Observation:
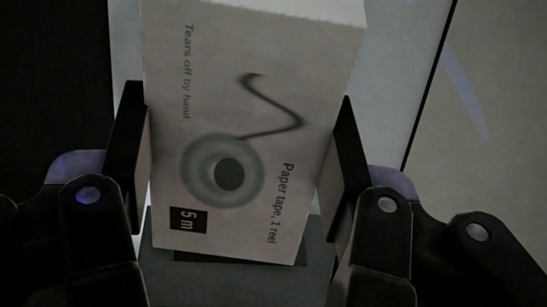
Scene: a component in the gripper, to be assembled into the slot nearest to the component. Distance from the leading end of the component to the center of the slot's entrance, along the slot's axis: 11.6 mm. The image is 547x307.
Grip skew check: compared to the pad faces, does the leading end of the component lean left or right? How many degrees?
1° left
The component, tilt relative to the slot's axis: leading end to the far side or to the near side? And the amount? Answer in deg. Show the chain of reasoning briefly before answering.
Leading end at (226, 238)
50 mm back along its center line: (240, 135)
If it were straight, that would be at (239, 132)
The difference has a component of 3.0 px to the near side
At about 2.27 px/mm, that's 3.0 / 2.27 = 1.3 mm
Its rear end leans asin(1.3 / 50) = 1° that way, so its leading end points to the far side
Final answer: 1° to the far side
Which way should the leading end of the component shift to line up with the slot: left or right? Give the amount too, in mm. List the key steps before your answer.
Leading end at (226, 238), slot at (239, 243)
Gap along the axis ≈ 11.6 mm
Pushed straight in, it lands at (224, 257)
Its miss has a component of 13.5 px left
Scale that way ≈ 2.64 px/mm
Offset = 13.5 / 2.64 = 5.1 mm
Final answer: 5.1 mm right
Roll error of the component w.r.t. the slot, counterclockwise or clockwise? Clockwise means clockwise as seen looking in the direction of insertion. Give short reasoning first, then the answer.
Across its leading end, its midline runs from (157, 229) to (294, 247)
Matched to the slot, that would run from (156, 235) to (293, 241)
So it's rolled about 6° clockwise
Final answer: Clockwise
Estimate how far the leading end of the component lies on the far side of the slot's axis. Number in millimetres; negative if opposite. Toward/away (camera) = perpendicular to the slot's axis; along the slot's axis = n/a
-7.2
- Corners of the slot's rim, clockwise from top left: (173, 221), (303, 228), (307, 266), (168, 261)
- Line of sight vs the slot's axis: 37°
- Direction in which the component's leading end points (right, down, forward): [-0.14, 0.70, 0.70]
